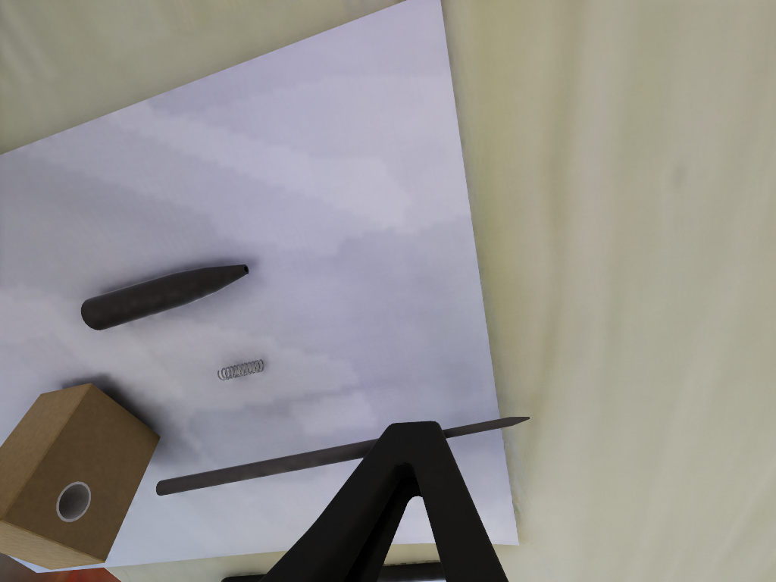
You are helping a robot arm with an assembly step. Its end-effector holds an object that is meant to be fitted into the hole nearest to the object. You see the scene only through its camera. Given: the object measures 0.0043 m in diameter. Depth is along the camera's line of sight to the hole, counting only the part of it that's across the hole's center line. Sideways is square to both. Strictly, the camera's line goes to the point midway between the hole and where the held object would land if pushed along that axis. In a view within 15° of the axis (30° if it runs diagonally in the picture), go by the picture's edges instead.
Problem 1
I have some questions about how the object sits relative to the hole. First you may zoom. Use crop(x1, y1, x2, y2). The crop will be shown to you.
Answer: crop(20, 292, 310, 582)
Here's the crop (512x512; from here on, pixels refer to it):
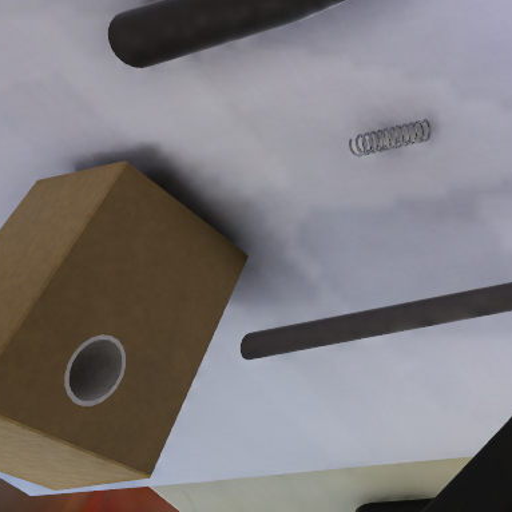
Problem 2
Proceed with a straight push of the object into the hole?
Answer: Yes. It's lined up and straight, so slide it straight in.
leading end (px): (249, 346)
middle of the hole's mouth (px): (96, 369)
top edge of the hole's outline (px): (100, 339)
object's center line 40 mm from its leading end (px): (460, 306)
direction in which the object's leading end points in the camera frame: [-0.96, 0.24, 0.14]
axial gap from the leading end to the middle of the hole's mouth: 30.1 mm
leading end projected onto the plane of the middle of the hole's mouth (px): (104, 369)
